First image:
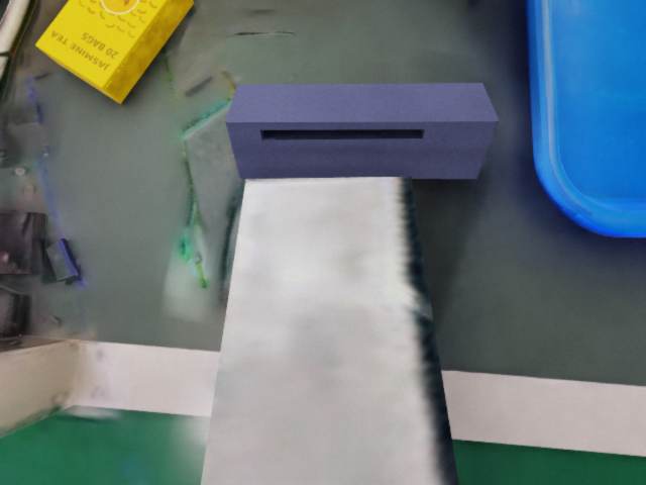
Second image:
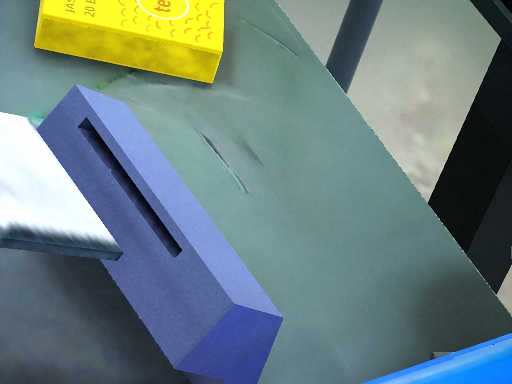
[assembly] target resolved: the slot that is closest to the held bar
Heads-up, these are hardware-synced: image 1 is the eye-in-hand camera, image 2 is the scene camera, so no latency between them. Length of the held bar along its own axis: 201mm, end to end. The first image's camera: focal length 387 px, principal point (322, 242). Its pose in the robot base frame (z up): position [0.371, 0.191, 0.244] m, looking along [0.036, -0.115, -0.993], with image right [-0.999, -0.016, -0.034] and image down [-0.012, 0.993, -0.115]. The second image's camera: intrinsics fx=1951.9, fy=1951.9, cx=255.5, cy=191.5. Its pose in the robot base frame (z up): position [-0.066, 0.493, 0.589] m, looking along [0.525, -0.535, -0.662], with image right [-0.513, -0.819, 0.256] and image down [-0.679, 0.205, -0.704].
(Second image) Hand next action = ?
Tilt the held bar's tail end 6.5 degrees up in the image and 2.1 degrees toward the camera, pivoting on its leading end. Shift the held bar 7.7 mm up in the image and 11.5 mm toward the camera. Then slide it straight in.
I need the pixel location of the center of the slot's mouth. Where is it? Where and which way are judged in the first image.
(341, 134)
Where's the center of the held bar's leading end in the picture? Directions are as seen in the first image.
(328, 181)
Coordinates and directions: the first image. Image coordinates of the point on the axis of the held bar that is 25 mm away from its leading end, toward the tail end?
(328, 223)
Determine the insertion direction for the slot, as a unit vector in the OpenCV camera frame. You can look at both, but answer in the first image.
[0.03, -0.78, 0.63]
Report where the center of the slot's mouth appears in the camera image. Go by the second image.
(128, 186)
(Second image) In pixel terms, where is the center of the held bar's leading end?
(70, 188)
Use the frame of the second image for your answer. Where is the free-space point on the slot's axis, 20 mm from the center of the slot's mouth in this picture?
(97, 176)
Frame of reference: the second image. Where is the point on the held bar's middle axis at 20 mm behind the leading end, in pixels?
(35, 182)
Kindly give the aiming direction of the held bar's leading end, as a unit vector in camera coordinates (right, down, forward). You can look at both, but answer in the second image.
[0.61, 0.11, 0.78]
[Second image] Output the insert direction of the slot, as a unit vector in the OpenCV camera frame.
[0.55, 0.21, 0.81]
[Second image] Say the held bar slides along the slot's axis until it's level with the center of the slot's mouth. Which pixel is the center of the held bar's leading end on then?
(101, 198)
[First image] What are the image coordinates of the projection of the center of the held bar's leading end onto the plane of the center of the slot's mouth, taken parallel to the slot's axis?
(329, 155)
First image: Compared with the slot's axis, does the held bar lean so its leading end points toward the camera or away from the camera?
Toward
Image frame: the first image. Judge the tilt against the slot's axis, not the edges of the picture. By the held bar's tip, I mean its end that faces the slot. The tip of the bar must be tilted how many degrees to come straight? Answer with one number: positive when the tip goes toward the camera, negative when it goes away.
-6.7°
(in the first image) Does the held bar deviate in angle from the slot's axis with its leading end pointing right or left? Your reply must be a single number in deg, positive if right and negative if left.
-1.4
